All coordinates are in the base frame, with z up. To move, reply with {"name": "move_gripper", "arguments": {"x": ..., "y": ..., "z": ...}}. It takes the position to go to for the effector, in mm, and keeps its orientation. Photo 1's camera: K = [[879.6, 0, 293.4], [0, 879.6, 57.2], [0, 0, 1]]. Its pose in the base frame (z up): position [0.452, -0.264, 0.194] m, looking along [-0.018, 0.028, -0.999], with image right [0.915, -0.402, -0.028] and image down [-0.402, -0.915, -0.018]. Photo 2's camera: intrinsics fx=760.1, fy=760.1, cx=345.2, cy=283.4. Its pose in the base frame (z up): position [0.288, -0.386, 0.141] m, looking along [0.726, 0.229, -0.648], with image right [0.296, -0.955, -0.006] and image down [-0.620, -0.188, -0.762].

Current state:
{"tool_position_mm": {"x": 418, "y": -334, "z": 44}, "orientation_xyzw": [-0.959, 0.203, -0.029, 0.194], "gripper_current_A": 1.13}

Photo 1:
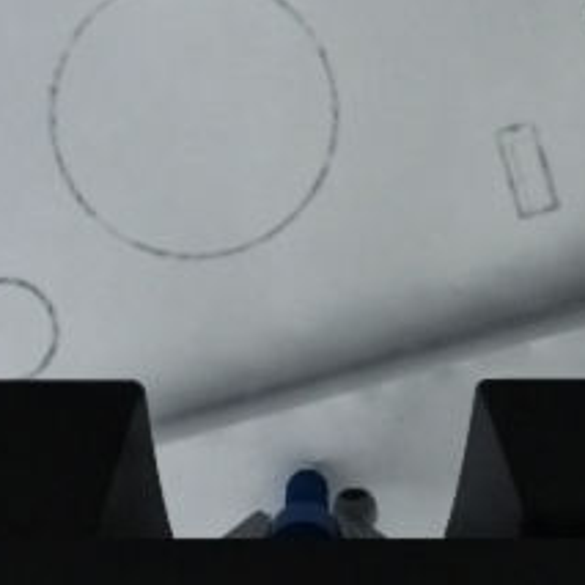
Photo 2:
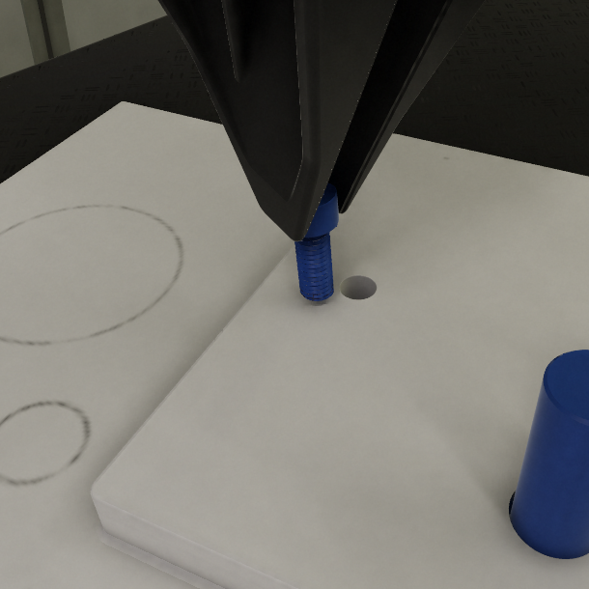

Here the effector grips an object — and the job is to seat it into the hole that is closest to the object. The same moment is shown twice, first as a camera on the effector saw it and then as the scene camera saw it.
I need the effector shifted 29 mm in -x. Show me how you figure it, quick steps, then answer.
Now at {"x": 418, "y": -334, "z": 44}
Move by {"x": -29, "y": 0, "z": 0}
x: 418 - 29 = 389
y: -334 + 0 = -334
z: 44 + 0 = 44
So: {"name": "move_gripper", "arguments": {"x": 389, "y": -334, "z": 44}}
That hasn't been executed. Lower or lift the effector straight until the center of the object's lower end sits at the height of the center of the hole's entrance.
{"name": "move_gripper", "arguments": {"x": 418, "y": -334, "z": 42}}
